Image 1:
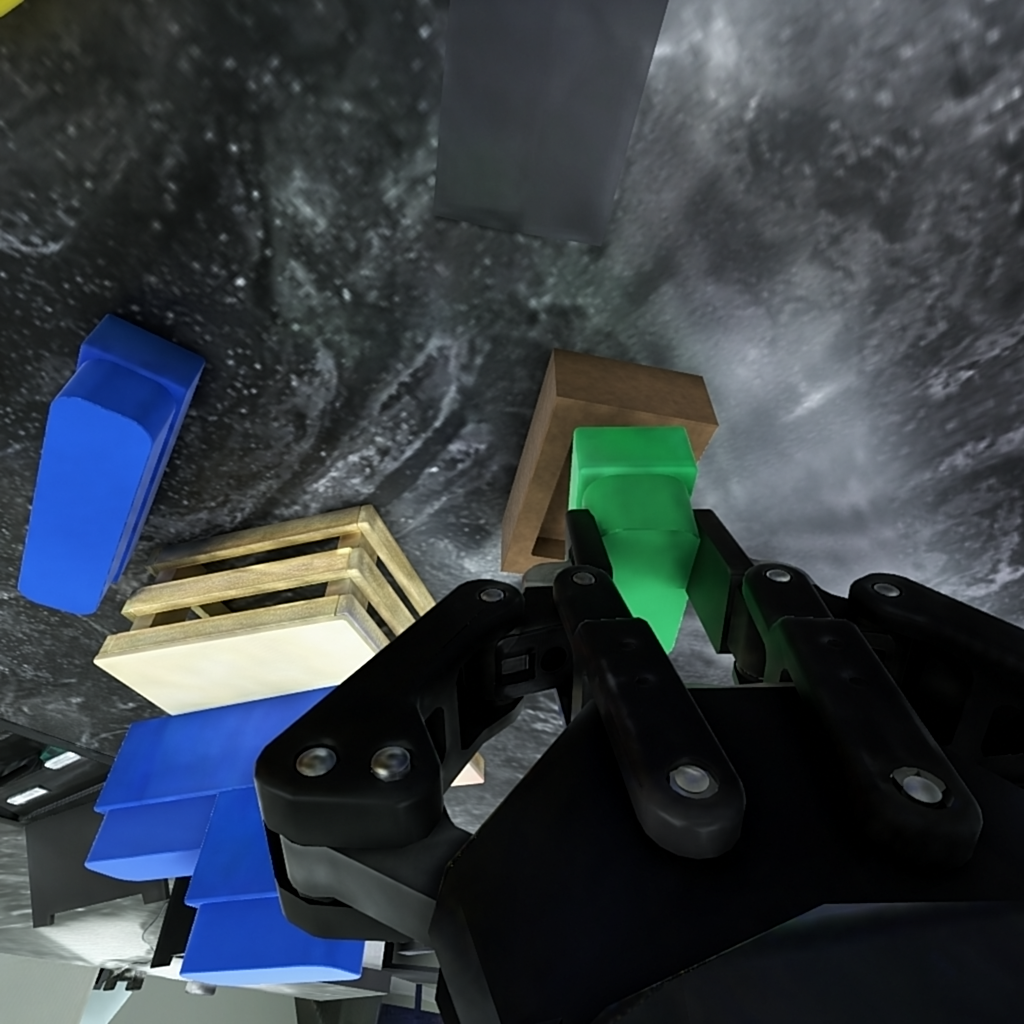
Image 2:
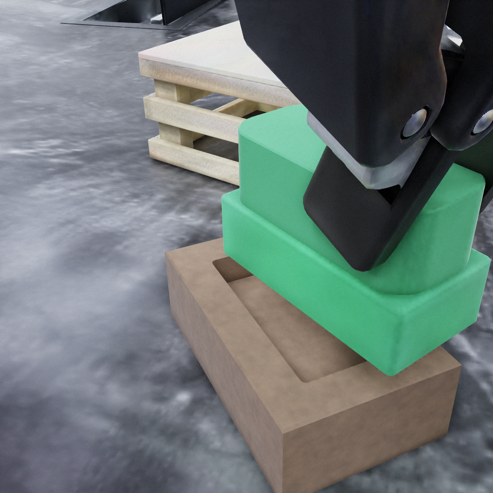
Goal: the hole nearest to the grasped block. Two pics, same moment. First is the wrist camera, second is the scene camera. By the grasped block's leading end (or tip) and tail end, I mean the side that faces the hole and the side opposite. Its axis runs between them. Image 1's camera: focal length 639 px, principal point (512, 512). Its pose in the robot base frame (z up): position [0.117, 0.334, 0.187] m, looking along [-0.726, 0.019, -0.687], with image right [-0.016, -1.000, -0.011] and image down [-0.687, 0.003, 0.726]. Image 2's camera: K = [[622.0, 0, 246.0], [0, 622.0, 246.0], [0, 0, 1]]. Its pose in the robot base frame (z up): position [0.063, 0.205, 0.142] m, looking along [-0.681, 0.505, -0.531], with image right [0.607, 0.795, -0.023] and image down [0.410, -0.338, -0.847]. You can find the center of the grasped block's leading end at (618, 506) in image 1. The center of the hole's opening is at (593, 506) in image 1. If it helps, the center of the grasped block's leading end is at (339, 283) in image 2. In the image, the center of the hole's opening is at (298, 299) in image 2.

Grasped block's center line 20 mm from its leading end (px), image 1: (626, 553)
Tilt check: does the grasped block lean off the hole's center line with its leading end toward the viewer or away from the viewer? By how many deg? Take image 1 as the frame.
1 deg away
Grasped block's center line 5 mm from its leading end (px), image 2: (341, 267)
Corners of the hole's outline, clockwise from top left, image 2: (210, 261), (295, 238), (406, 347), (303, 384)
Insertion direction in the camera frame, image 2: [0.02, 0.85, 0.53]
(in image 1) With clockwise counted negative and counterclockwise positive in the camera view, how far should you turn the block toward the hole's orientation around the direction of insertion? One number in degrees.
-13°
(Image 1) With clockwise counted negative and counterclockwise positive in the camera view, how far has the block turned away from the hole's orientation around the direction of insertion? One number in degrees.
+13°
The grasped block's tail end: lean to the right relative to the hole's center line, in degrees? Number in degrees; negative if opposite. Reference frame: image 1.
1
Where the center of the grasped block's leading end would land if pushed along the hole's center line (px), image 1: (612, 463)
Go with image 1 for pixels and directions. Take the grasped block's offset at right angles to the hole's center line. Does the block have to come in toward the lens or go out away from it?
out
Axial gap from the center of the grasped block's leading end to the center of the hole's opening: 1.99 cm
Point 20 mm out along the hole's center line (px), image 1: (598, 548)
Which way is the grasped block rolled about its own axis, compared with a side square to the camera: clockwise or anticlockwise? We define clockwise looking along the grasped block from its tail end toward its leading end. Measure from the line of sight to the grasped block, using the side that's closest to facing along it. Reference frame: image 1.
Clockwise
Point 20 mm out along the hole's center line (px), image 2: (300, 244)
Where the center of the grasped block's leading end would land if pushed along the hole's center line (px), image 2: (335, 341)
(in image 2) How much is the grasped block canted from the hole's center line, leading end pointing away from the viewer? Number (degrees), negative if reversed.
1
